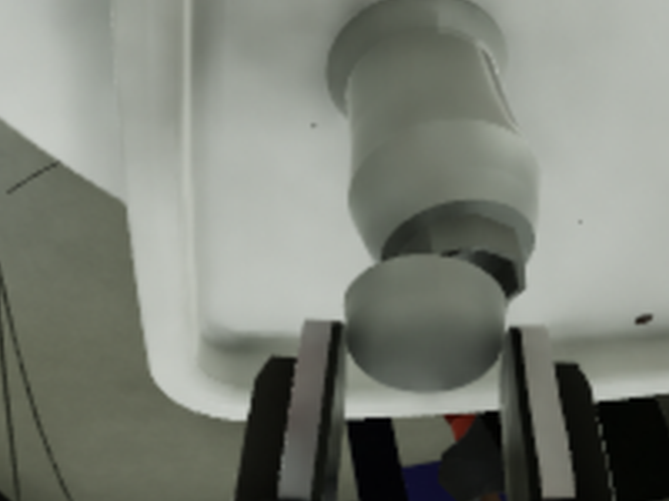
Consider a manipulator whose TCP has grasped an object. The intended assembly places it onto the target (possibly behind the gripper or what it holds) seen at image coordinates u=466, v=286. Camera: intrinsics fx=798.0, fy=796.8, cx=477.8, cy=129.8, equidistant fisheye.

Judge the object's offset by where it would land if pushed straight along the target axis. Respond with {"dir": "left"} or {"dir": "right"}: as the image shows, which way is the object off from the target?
{"dir": "left"}
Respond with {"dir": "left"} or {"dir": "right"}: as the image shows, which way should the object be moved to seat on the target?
{"dir": "right"}
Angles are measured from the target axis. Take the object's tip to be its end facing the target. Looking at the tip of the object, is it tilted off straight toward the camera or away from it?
Away
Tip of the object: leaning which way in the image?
Right
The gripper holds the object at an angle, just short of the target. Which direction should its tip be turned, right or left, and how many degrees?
Left, 8.4 degrees
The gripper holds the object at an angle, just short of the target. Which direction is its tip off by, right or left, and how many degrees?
Right, 8.4 degrees
